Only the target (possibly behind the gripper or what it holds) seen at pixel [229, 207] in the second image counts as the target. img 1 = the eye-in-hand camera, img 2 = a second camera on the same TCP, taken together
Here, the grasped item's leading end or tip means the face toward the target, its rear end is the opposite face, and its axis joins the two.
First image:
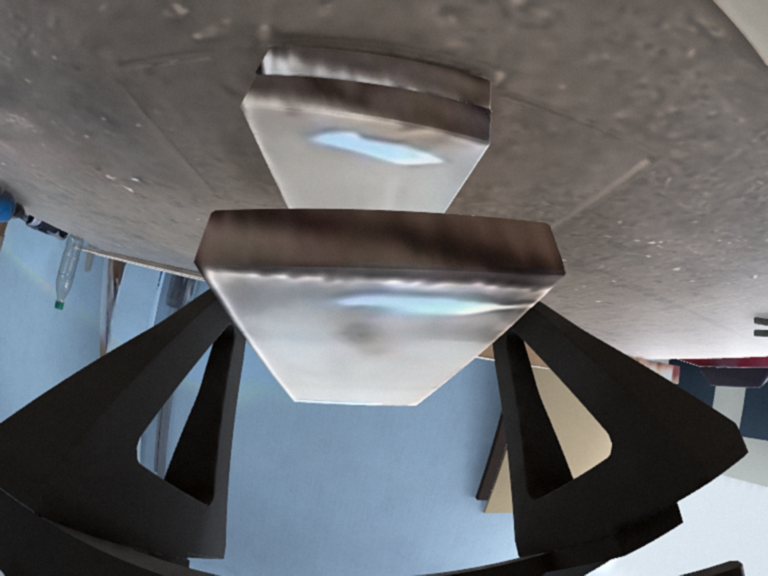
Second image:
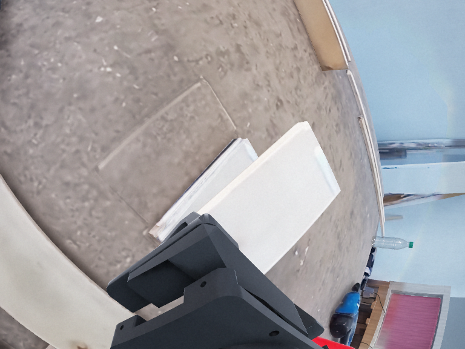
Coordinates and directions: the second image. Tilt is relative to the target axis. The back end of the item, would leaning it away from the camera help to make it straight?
Yes

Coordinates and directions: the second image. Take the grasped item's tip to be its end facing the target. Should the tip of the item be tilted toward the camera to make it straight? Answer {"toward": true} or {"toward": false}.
{"toward": true}

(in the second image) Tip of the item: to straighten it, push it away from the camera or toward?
Toward

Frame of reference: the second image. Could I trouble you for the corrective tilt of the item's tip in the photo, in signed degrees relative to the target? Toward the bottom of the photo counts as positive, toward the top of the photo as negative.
+10°

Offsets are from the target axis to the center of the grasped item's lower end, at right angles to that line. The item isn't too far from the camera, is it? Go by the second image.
No, it isn't.

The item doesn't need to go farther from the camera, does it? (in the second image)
Yes, it does.

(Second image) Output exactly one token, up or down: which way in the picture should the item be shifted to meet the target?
up

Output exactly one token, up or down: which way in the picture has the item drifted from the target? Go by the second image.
down
